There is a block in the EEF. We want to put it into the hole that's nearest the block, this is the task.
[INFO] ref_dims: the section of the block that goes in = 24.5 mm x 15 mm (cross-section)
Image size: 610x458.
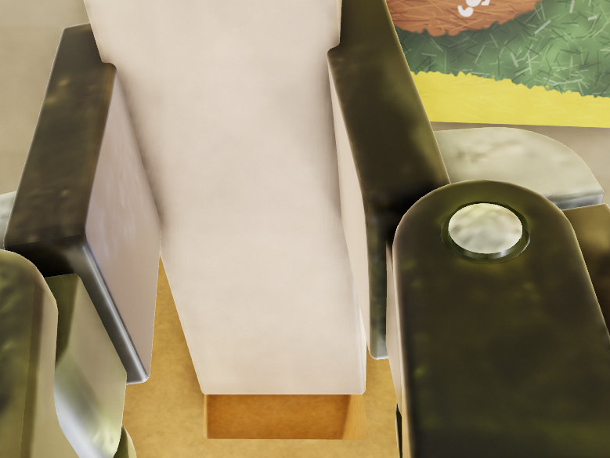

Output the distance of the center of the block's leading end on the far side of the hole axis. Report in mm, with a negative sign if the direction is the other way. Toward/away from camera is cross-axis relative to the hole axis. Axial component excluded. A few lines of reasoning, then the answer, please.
Leading end at (286, 360), hole at (284, 397)
Gap along the axis ≈ 6.9 mm
Pushed straight in, it lands at (283, 388)
Its miss has a component of 8.9 px away from the camera
Scale that way ≈ 4.92 px/mm
Offset = 8.9 / 4.92 = 1.8 mm
=> 1.8

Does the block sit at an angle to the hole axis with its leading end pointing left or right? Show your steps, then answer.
Leading end at (286, 360)
50 mm back along its center line: (231, 50)
If it were straight, that would be at (316, 52)
The difference has a component of 85.7 px left
At about 9.18 px/mm, that's 85.7 / 9.18 = 9.3 mm
Its rear end leans asin(9.3 / 50) = 11° that way, so its leading end points right
=> right

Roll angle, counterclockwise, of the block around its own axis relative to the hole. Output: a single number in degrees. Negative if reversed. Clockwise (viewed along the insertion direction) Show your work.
Across its leading end, its midline runs from (209, 361) to (366, 359)
Matched to the hole, that would run from (208, 369) to (365, 351)
So it's rolled about 8° clockwise
=> -8

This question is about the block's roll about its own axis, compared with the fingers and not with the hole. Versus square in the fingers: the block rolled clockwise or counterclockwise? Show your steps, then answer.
Across its leading end, its midline runs from (209, 361) to (366, 359)
Square in the fingers, that would run from (208, 369) to (365, 350)
So it's rolled about 8° clockwise
=> clockwise

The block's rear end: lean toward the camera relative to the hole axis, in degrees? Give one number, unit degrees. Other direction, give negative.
-1

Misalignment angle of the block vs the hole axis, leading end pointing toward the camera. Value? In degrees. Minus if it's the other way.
1
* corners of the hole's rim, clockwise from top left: (205, 359), (357, 360), (370, 439), (202, 439)
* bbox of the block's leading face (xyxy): [201, 325, 366, 397]
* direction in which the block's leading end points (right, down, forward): [0.15, 0.74, 0.65]
